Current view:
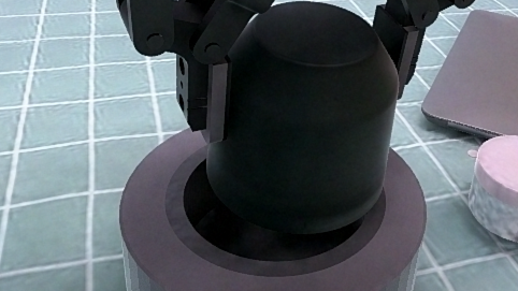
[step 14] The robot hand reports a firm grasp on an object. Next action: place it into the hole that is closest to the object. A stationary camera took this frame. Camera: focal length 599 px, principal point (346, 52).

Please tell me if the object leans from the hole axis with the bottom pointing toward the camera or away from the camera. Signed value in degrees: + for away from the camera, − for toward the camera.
6
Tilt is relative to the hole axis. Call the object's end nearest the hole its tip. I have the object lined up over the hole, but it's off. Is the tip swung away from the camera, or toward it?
Away from the camera.
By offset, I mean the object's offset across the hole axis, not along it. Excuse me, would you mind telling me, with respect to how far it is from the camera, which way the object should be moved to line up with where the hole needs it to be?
Nearer the camera
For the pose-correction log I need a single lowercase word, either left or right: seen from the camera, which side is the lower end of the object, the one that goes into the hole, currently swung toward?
left
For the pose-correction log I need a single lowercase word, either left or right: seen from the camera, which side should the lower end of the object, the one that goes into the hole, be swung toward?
right
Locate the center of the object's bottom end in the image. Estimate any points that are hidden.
(297, 163)
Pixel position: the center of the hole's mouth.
(278, 190)
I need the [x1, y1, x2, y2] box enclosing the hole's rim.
[183, 137, 368, 261]
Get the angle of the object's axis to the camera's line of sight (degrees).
47 degrees
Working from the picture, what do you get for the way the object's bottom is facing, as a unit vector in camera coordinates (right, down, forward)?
[-0.15, 0.83, 0.53]
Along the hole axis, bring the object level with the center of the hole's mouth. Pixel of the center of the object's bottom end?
(296, 176)
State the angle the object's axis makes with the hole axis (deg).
6 degrees
